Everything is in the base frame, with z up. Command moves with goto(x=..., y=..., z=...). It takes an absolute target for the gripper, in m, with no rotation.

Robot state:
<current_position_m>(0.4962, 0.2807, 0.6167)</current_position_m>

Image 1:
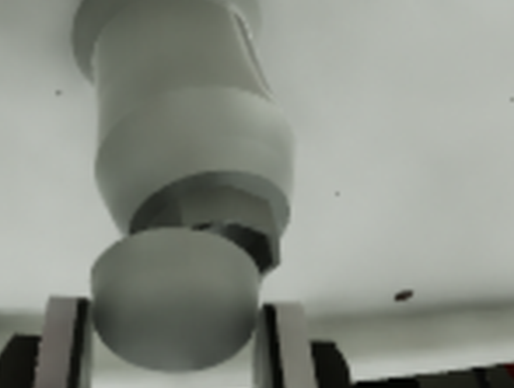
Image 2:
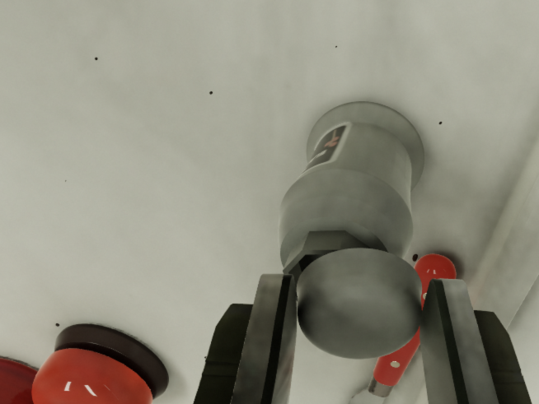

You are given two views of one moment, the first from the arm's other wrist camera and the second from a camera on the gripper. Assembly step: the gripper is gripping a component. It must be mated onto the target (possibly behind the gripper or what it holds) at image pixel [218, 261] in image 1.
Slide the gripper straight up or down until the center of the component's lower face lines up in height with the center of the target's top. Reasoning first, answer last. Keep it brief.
Now at (0.4962, 0.2807, 0.6167)
Move by (0.0000, 0.0000, -0.0032)
x: 0.4962 + 0.0000 = 0.4962
y: 0.2807 + 0.0000 = 0.2807
z: 0.6167 - 0.0032 = 0.6135
So: goto(x=0.4962, y=0.2807, z=0.6135)
